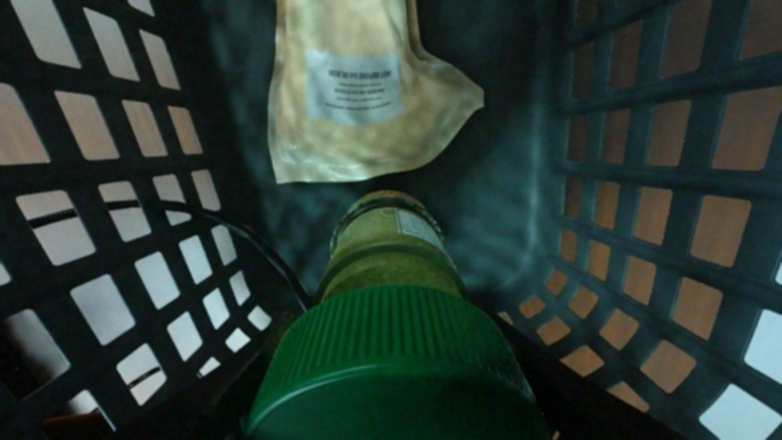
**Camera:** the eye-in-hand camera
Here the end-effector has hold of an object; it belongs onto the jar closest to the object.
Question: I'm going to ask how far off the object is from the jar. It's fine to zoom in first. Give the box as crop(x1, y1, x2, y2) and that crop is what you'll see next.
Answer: crop(230, 110, 560, 440)
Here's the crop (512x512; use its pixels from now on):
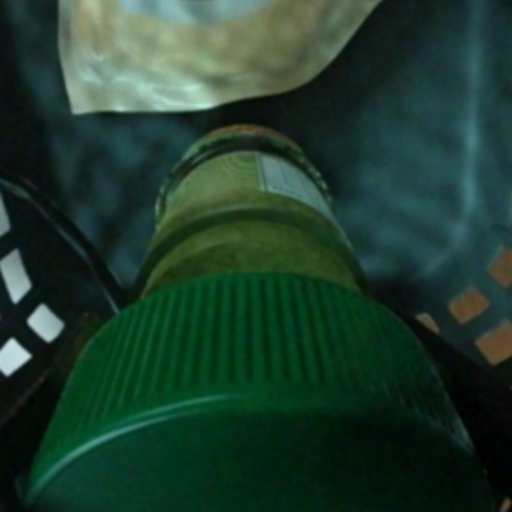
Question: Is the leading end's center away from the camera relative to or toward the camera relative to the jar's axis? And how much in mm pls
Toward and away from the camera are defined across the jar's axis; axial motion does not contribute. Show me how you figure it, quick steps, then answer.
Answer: Leading end at (253, 415), jar at (252, 351)
Gap along the axis ≈ 20.7 mm
Pushed straight on, it lands at (251, 336)
Its miss has a component of 15.6 px toward the camera
Scale that way ≈ 3.46 px/mm
Offset = 15.6 / 3.46 = 4.5 mm
Answer: 4.5 mm toward
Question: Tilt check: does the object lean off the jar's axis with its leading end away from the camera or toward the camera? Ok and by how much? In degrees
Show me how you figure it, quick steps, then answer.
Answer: Leading end at (253, 415)
10 mm back along its center line: (255, 476)
If it were straight, that would be at (254, 471)
The difference has a component of 4.9 px away from the camera
At about 4.52 px/mm, that's 4.9 / 4.52 = 1.1 mm
Its rear end leans asin(1.1 / 10) = 6° that way, so its leading end points toward the camera
Answer: 6 degrees toward
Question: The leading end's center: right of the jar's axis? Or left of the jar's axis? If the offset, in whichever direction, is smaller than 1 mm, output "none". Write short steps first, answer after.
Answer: Leading end at (253, 415), jar at (252, 351)
Gap along the axis ≈ 20.7 mm
Pushed straight on, it lands at (251, 336)
Its miss has a component of 1.1 px left
Scale that way ≈ 4.2 px/mm
Offset = 1.1 / 4.2 = 0.3 mm
Answer: none
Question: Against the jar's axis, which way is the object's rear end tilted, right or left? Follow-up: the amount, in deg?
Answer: 0 degrees
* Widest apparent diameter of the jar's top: 247 px
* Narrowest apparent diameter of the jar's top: 202 px
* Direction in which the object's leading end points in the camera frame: [-0.02, -0.39, 0.92]
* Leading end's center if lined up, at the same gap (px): (254, 433)
